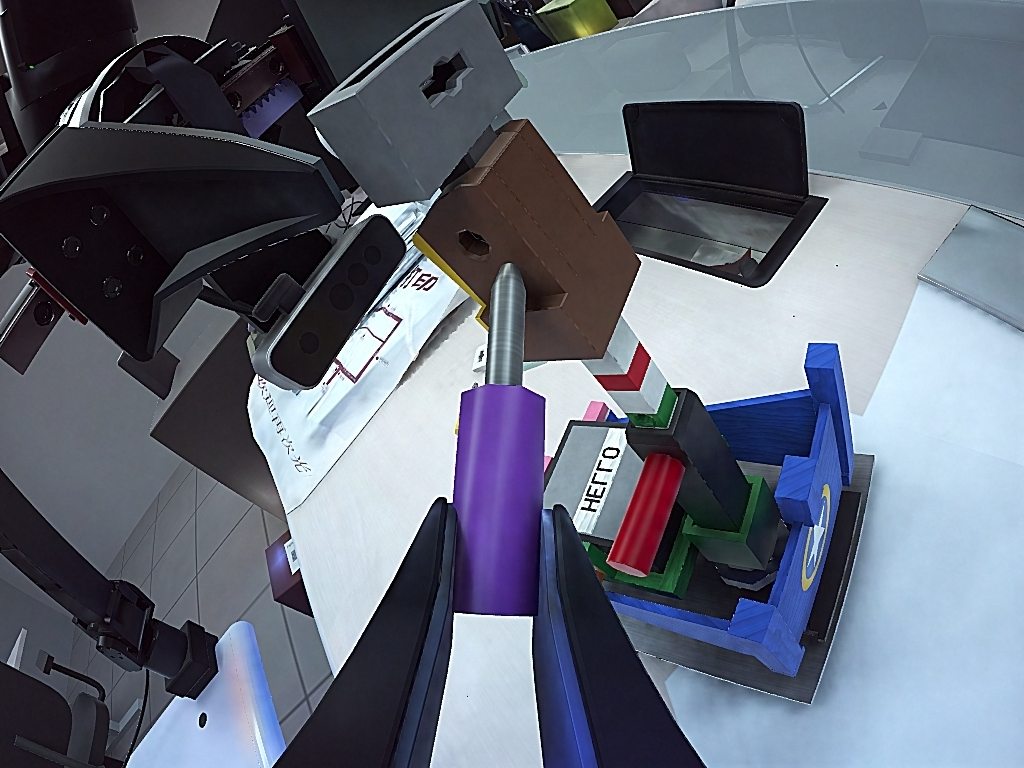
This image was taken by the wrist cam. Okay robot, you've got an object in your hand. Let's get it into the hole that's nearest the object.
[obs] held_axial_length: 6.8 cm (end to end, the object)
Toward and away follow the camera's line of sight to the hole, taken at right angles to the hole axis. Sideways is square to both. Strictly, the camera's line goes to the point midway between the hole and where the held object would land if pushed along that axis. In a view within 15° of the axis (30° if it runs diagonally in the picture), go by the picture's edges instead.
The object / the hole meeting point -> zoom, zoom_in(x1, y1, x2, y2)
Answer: zoom_in(400, 170, 640, 410)
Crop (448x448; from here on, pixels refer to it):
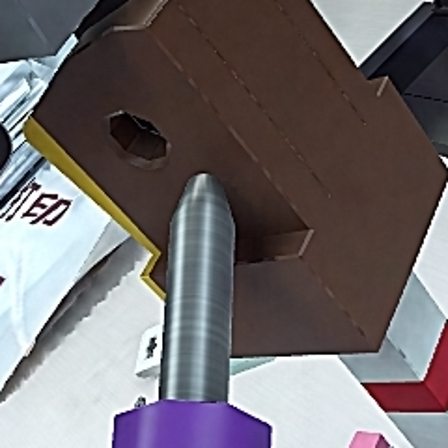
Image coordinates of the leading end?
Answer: [205, 182]
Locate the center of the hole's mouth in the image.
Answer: [135, 140]
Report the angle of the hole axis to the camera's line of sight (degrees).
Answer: 55.4
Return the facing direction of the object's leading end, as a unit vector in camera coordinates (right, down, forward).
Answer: [0.04, -0.91, 0.41]
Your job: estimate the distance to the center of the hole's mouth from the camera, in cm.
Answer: 11.5 cm
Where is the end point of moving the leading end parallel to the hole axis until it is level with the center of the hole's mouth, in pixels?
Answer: [213, 168]
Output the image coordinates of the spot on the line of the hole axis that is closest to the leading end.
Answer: [126, 154]
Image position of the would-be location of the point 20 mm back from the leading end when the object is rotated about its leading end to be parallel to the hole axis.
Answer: [124, 322]
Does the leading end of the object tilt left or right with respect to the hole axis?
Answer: left
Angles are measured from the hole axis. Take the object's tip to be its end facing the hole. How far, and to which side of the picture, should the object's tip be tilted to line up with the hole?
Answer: 20.9° to the right
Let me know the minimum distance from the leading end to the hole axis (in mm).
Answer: 9.9
